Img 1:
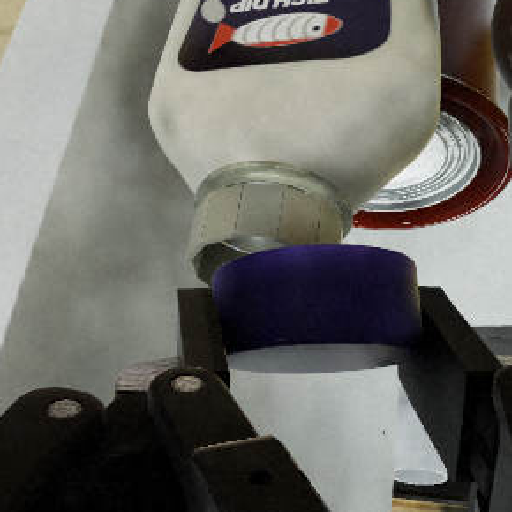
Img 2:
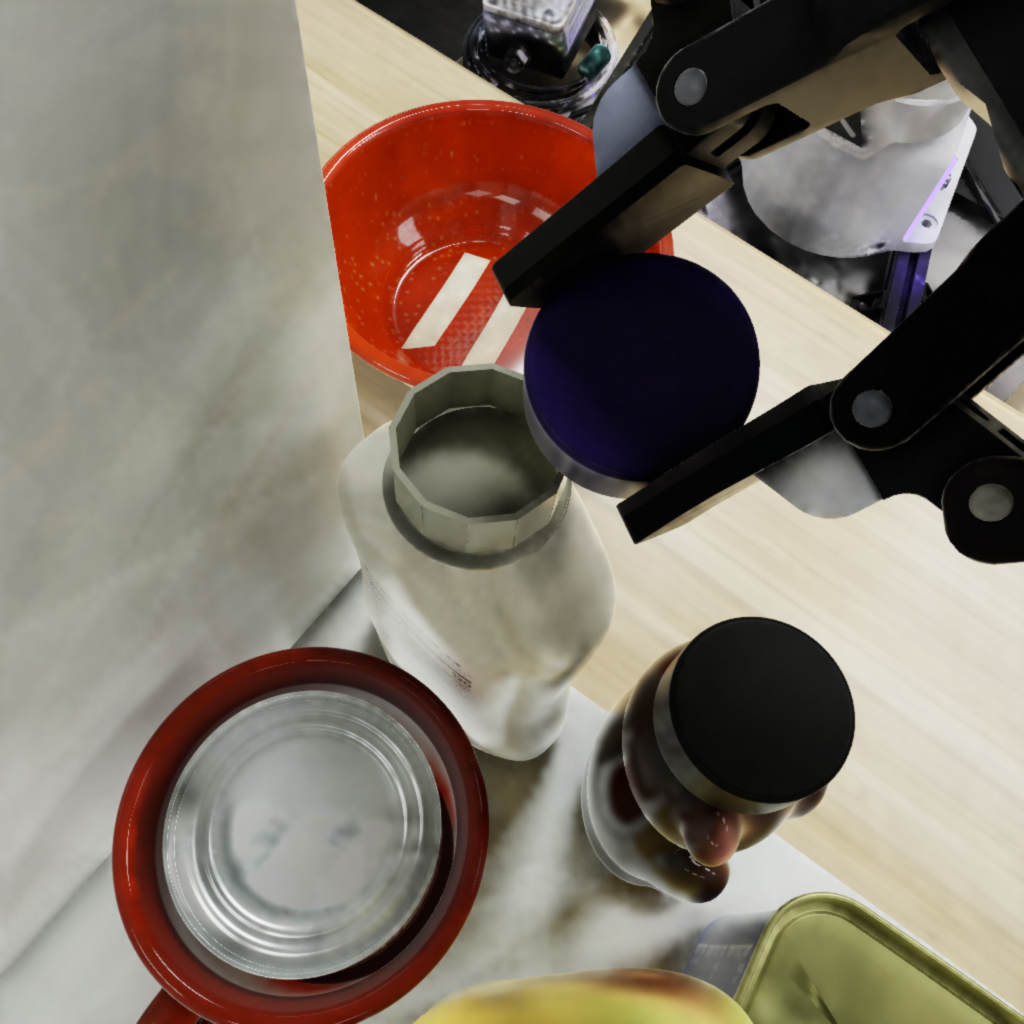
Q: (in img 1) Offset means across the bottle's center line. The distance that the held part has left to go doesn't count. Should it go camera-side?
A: No.
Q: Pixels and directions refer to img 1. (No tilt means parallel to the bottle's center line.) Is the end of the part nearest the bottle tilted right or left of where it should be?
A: left
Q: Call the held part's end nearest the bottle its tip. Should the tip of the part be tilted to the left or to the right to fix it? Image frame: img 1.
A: The tip should be tilted to the right.
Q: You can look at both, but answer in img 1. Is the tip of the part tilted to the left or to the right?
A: The tip is tilted to the left.
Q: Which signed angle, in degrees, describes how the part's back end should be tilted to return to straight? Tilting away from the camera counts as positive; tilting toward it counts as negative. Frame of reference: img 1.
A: -13.4°
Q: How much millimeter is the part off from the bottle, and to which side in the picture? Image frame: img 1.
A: 10.4 mm to the right
